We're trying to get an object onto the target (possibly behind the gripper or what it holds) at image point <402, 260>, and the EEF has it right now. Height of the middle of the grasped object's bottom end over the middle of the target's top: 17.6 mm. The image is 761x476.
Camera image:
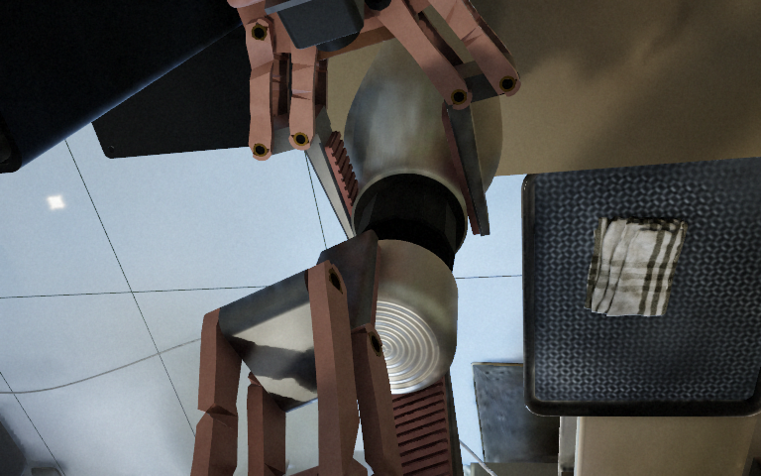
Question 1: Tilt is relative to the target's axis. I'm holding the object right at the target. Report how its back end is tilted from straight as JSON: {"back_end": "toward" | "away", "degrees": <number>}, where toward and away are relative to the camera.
{"back_end": "away", "degrees": 2}
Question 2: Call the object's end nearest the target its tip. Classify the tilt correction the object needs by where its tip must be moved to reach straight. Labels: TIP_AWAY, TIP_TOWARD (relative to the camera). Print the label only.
TIP_AWAY
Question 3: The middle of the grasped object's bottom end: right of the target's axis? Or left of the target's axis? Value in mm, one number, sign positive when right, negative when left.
-0.4
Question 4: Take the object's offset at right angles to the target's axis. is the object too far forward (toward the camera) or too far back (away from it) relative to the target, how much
too far back, 1.8 mm
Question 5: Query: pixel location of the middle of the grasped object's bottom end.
(396, 290)
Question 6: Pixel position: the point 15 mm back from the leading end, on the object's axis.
(389, 317)
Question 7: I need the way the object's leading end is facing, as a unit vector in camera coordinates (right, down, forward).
[0.19, -0.53, 0.82]
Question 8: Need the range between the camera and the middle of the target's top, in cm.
22.6 cm
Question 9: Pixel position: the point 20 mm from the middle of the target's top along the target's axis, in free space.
(397, 291)
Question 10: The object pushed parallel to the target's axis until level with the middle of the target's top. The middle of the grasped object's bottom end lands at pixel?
(401, 263)
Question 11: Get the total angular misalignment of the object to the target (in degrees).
4
